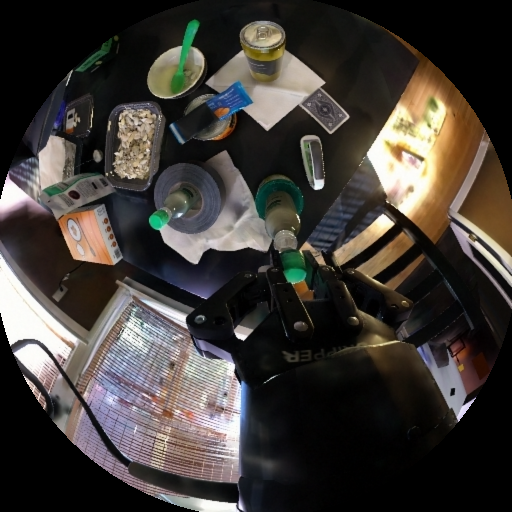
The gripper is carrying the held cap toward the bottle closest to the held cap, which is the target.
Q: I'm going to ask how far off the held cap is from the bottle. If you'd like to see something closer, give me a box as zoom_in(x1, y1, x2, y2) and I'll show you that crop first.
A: zoom_in(240, 200, 340, 300)
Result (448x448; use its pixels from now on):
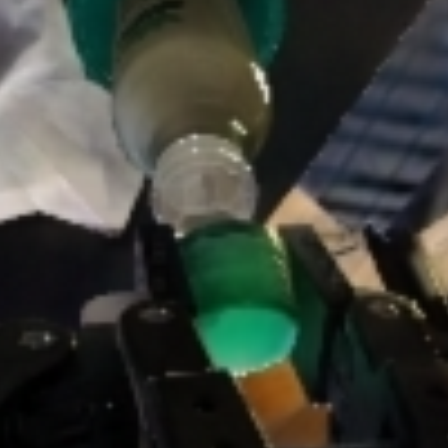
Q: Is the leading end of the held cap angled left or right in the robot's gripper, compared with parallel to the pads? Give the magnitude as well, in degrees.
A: right, 1°
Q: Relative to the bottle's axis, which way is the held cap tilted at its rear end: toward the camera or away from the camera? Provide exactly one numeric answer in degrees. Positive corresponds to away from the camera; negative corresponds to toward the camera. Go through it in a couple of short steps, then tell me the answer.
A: If it were straight, the held cap would be seen about 36° from end-on
It's seen about 51° from end-on
Its rear end leans 51 - 36 = 15° away from the camera, so its leading end points toward the camera
Final answer: +15
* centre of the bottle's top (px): [210, 242]
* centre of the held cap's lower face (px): [225, 260]
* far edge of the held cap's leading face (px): [230, 295]
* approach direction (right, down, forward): [0.07, -0.57, 0.82]
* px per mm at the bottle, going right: 4.5
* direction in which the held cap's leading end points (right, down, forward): [0.00, -0.76, 0.65]
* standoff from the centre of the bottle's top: 9.6 mm
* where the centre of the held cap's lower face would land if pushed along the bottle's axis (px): [222, 234]
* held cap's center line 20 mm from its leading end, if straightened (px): [234, 322]
